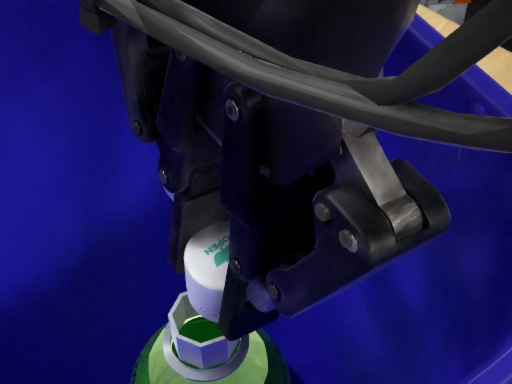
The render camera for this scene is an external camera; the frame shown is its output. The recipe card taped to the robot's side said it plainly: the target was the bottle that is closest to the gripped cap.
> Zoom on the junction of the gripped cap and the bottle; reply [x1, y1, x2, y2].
[100, 174, 310, 384]
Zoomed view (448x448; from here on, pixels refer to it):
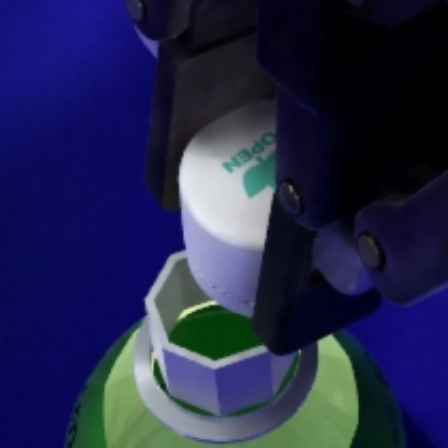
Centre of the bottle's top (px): (219, 301)
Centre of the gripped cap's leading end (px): (275, 244)
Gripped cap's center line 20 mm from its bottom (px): (272, 173)
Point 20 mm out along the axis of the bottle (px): (212, 238)
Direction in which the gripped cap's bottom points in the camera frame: [0.01, 0.64, 0.77]
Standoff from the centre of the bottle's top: 5 mm
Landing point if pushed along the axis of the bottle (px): (276, 258)
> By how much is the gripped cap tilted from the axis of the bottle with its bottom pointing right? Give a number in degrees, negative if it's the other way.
-1
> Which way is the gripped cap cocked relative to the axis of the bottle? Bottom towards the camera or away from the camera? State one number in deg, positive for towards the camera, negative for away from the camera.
3
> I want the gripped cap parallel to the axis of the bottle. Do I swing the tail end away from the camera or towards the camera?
Towards
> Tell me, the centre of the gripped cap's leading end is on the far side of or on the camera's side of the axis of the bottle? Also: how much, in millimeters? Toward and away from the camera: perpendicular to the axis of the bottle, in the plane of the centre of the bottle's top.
Far side, 7 mm
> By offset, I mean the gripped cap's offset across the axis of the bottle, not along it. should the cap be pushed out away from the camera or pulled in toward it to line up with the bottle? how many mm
pulled in toward the camera, 7 mm
